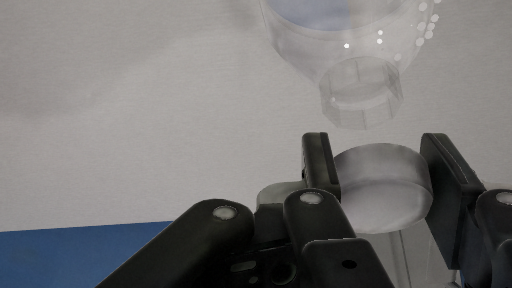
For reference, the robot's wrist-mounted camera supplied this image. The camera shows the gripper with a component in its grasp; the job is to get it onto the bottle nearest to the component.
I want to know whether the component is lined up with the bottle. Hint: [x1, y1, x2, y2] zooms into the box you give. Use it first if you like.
[270, 30, 480, 240]
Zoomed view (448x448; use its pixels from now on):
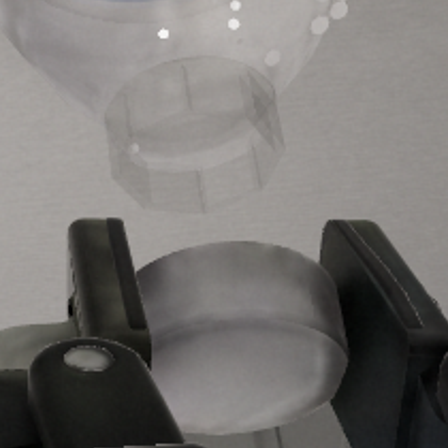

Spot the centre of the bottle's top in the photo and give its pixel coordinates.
(197, 164)

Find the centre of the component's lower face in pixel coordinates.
(221, 304)

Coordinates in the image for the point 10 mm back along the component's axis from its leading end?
(230, 369)

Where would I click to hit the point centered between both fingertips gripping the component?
(216, 285)

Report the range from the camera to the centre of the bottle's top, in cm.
18.1 cm

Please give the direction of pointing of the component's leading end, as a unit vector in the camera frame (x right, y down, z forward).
[0.01, -0.80, 0.60]

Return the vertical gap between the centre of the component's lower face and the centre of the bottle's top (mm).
22

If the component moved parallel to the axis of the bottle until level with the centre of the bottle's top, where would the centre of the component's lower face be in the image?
(201, 175)

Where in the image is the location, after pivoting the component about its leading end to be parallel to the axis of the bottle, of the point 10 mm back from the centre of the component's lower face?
(232, 369)

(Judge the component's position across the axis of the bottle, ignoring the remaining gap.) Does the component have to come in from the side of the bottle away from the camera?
Yes

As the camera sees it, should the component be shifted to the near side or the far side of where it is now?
the near side
